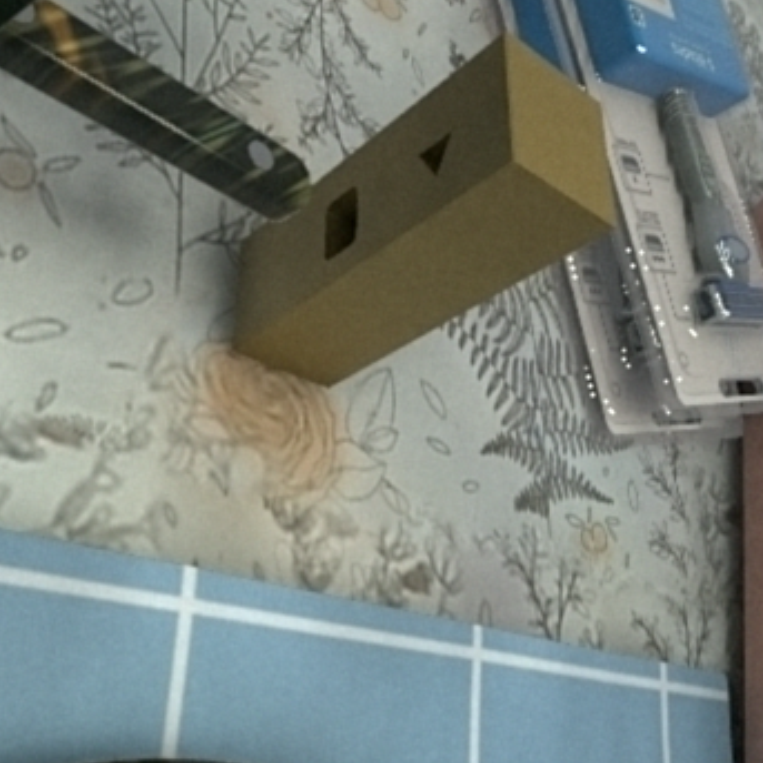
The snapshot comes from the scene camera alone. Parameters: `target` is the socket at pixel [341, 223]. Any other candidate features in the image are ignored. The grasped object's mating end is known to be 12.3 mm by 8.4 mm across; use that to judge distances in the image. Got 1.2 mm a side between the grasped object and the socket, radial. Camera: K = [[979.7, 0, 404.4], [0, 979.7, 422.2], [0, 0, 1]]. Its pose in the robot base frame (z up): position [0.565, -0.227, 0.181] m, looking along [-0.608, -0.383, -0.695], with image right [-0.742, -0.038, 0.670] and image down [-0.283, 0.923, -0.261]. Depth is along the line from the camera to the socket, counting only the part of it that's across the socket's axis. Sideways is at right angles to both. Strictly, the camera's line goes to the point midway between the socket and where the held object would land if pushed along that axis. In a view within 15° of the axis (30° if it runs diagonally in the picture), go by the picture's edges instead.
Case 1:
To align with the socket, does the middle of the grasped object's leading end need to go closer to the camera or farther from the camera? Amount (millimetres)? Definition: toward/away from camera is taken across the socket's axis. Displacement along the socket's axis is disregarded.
11.4 mm farther

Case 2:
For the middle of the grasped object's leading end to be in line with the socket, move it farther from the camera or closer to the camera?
Farther

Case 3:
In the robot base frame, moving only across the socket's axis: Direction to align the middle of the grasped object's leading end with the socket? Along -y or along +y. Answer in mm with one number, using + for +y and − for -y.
-6.7

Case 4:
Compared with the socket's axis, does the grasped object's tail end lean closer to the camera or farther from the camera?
Closer

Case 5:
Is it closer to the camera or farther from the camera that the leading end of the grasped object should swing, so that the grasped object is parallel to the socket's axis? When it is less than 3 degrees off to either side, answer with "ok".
Closer

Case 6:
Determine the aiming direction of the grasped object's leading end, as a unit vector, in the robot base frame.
[-0.99, -0.02, -0.10]

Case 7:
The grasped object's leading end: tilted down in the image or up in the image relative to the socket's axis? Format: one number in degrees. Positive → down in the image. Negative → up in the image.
3

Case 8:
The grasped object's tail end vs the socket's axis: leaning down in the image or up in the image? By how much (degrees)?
3 degrees up

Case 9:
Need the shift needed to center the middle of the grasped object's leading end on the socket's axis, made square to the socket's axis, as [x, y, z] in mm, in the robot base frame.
[0.0, -6.7, -9.2]

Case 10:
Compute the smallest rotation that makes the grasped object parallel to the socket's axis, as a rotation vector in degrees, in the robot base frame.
[0, 6, -1]

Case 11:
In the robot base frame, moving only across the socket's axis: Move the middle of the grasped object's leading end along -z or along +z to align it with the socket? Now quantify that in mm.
9.2 mm -z
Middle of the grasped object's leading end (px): (299, 197)
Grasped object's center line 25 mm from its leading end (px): (191, 132)
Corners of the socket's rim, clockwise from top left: (325, 206), (358, 182), (357, 240), (323, 264)
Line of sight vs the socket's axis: 61 degrees
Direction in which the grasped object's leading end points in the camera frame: [0.67, 0.29, 0.68]
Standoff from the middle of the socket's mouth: 16.8 mm
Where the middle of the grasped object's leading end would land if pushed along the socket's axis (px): (367, 233)
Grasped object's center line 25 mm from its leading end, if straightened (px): (183, 137)
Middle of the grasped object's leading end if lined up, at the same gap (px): (274, 188)
